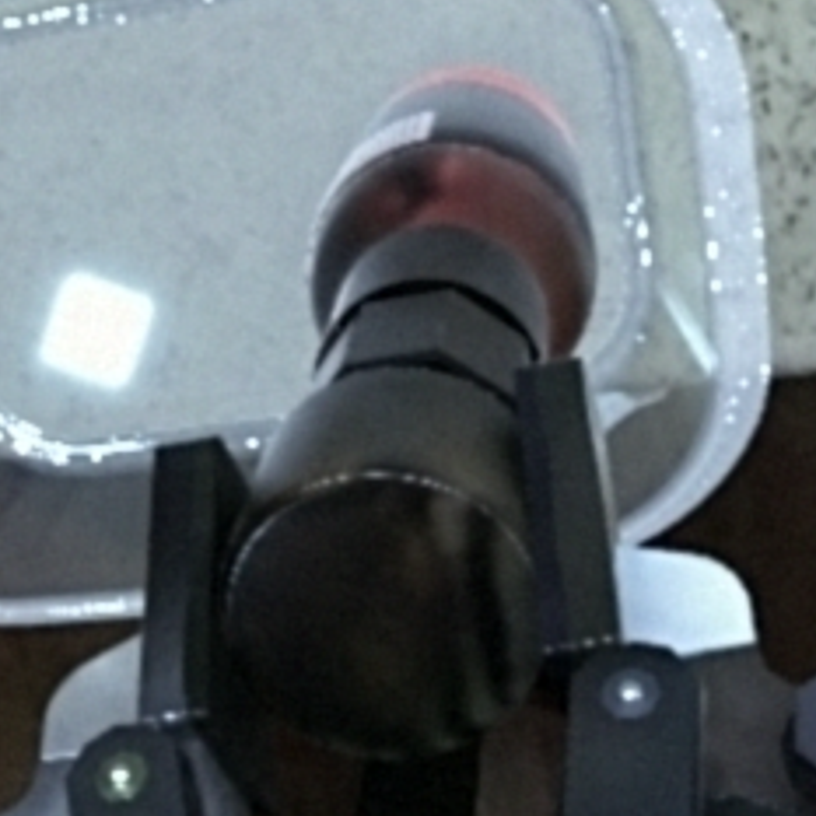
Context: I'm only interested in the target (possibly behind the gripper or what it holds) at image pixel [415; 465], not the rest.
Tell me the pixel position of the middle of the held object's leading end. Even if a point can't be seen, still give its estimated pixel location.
(404, 507)
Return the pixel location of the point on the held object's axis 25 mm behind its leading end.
(385, 623)
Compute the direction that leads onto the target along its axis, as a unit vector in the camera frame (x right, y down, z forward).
[0.07, -0.44, 0.90]
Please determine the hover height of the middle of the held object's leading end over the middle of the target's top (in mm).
4.5 mm
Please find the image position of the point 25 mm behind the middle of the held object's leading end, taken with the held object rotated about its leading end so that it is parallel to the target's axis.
(381, 617)
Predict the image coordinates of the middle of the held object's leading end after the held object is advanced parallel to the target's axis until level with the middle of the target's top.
(408, 490)
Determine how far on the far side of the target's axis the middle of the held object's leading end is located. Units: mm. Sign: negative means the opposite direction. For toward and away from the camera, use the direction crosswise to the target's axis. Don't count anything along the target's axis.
+3.3
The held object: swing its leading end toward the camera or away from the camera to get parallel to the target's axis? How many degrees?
away, 1°
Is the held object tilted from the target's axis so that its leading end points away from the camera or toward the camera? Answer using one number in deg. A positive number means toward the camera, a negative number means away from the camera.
+1
